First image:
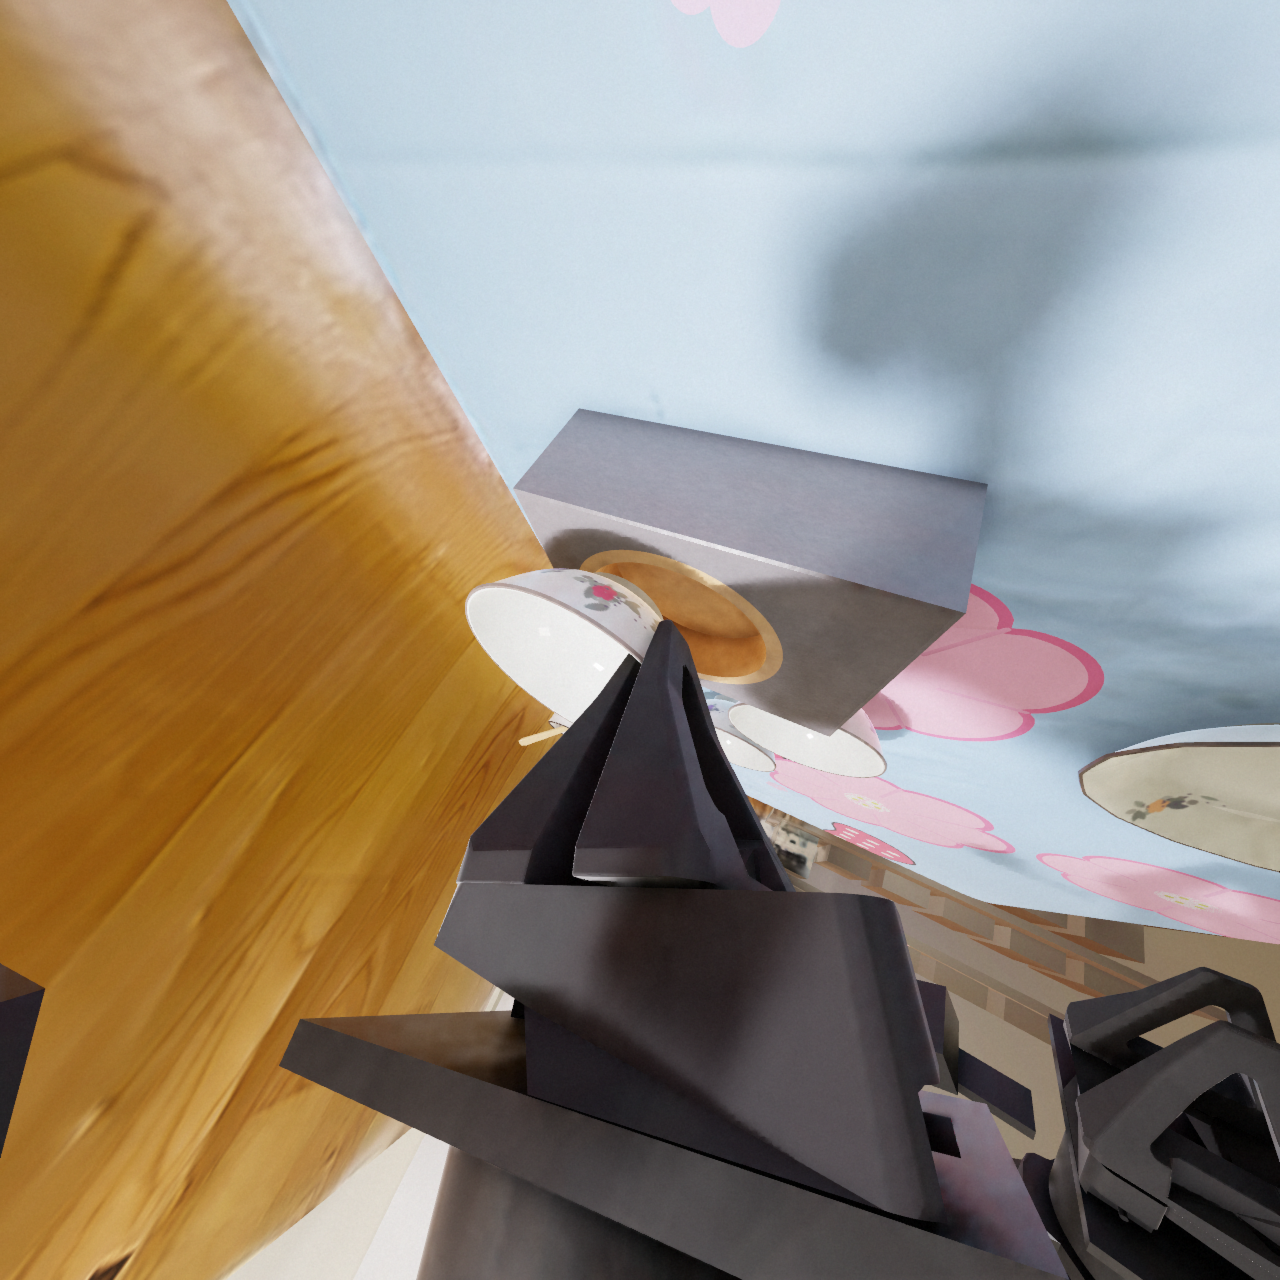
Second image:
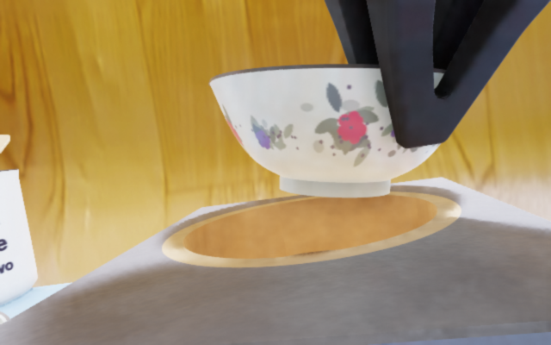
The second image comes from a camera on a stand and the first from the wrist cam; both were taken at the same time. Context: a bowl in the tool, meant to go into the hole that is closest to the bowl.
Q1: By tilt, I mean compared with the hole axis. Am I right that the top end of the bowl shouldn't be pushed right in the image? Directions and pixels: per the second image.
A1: Yes
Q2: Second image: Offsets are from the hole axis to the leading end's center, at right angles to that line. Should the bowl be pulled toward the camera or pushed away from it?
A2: pulled
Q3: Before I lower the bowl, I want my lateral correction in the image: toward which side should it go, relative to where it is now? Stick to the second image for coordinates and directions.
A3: The left.
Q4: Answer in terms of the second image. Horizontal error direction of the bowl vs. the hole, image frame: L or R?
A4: R
